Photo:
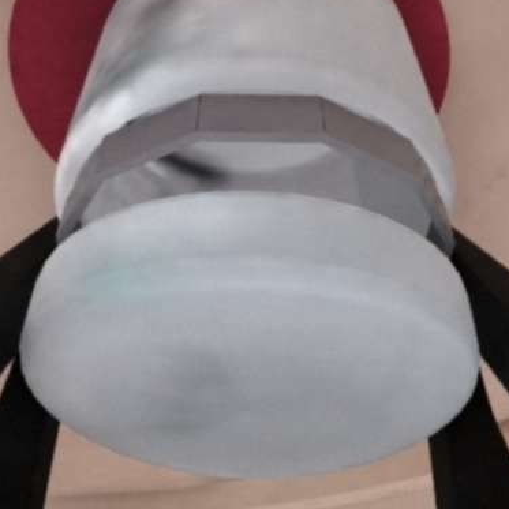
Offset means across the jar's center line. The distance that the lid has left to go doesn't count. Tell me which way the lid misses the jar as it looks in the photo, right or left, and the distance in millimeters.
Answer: Left, 0.8 millimeters
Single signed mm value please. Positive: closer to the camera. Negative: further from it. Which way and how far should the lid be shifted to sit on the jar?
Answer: 8.1
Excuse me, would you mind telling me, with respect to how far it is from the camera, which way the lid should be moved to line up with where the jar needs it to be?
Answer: Nearer the camera
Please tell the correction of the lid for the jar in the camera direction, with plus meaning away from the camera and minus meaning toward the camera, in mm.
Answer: -8.1 mm
